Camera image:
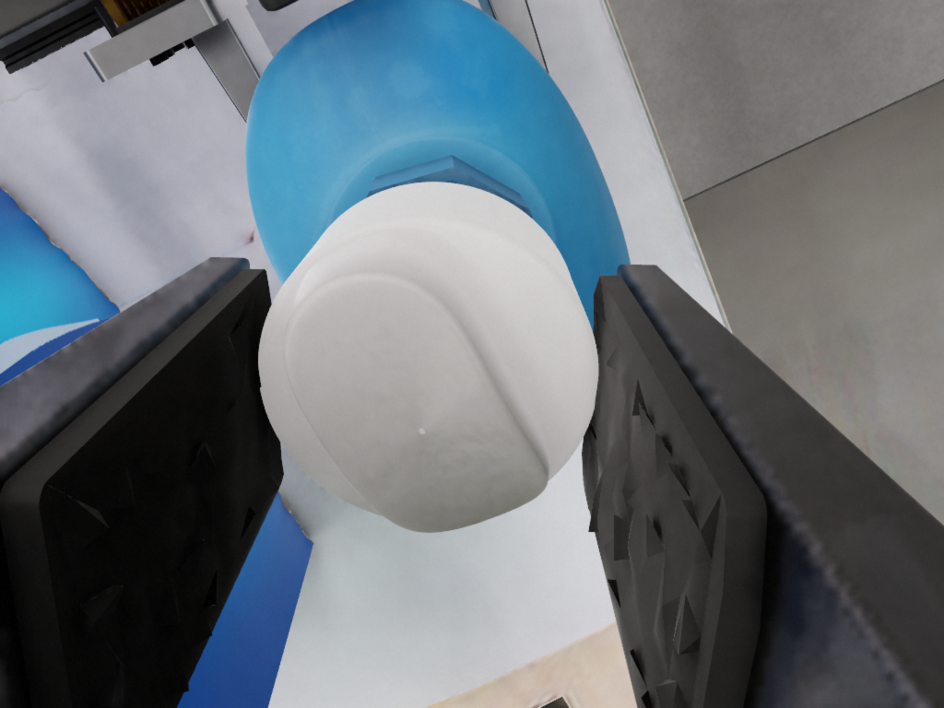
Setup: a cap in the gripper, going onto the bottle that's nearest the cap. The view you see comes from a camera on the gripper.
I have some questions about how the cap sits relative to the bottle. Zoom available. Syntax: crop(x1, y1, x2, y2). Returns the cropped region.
crop(70, 110, 610, 650)
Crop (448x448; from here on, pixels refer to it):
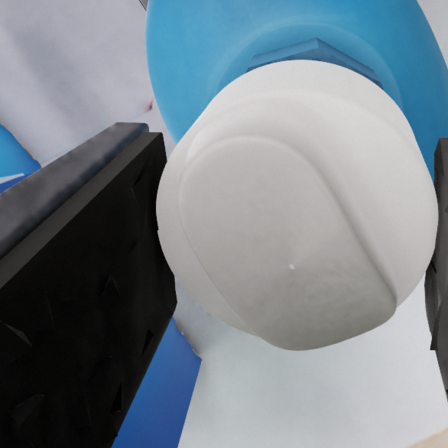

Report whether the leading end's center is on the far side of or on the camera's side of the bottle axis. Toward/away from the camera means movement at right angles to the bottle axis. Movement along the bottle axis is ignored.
Far side

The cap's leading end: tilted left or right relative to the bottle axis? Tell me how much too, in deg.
Right, 3°

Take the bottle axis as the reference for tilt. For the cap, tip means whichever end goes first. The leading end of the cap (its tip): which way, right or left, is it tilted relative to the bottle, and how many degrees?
Right, 3°

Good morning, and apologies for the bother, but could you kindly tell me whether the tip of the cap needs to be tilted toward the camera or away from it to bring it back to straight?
Away

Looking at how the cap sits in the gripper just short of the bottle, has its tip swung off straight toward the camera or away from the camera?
Its tip has swung 4° toward the camera.

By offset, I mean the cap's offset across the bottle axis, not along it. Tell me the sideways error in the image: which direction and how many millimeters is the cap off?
Left, 0.6 mm
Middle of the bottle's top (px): [307, 140]
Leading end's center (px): [304, 175]
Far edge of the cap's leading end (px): [306, 275]
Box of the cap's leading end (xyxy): [188, 60, 420, 275]
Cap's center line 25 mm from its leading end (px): [291, 269]
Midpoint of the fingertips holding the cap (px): [300, 225]
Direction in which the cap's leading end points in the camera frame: [0.01, -0.42, 0.91]

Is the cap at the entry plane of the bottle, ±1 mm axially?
No
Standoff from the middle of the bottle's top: 7.8 mm
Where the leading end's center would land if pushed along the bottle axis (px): [303, 159]
